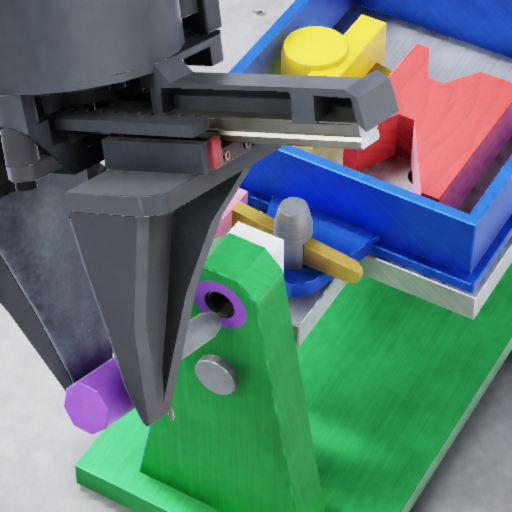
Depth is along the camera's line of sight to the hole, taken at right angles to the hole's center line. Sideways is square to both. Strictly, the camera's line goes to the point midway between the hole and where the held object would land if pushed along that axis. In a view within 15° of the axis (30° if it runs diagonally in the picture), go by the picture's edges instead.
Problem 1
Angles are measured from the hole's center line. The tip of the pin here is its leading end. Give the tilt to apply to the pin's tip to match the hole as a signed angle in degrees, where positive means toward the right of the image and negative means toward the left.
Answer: -11.5°
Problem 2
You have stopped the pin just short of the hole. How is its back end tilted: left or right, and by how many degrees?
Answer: Left, 11.5°
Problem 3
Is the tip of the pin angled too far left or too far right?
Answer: Too far right
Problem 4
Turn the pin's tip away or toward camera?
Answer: toward
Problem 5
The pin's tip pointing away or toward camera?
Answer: away
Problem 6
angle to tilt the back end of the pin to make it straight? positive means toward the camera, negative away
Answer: -16.1°
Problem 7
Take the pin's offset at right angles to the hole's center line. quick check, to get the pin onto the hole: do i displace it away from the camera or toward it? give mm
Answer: toward the camera, 3.4 mm
